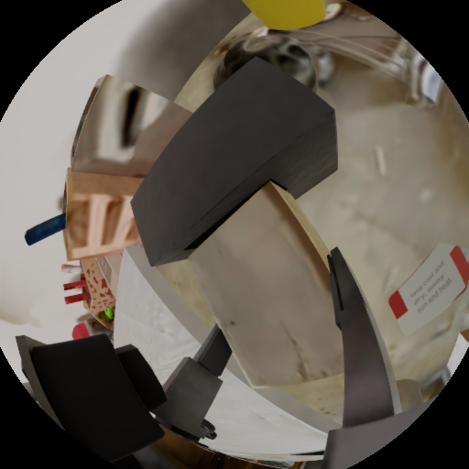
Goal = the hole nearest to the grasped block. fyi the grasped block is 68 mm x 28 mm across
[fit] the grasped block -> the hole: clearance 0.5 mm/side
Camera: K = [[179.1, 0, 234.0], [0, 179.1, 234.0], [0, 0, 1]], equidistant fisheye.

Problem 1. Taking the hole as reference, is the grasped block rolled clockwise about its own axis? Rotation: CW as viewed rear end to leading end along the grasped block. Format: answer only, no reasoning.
No

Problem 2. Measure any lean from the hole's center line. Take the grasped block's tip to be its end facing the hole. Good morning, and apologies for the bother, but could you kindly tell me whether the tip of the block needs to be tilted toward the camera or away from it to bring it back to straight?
Toward

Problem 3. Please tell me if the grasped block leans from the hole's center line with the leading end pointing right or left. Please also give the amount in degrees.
Right, 0.4 deg

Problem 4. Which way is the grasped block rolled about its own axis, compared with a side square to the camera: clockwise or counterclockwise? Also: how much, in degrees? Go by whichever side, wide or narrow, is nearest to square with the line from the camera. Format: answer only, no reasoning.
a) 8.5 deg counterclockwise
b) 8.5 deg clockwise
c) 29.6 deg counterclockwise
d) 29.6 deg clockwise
c

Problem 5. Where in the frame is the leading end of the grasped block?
(237, 226)

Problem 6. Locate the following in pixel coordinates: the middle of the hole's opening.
(233, 220)

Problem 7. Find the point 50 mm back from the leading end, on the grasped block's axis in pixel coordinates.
(279, 304)

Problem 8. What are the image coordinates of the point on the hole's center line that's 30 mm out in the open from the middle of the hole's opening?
(258, 265)

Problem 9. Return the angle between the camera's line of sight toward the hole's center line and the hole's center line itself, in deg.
72.8 deg

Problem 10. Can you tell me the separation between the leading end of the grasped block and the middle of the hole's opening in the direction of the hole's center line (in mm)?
4.4 mm

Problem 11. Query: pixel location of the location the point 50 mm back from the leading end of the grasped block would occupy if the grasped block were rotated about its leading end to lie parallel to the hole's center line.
(279, 302)

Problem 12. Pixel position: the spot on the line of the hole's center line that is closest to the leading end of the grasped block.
(237, 226)

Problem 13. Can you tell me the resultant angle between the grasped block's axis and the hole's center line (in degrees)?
8.1 deg
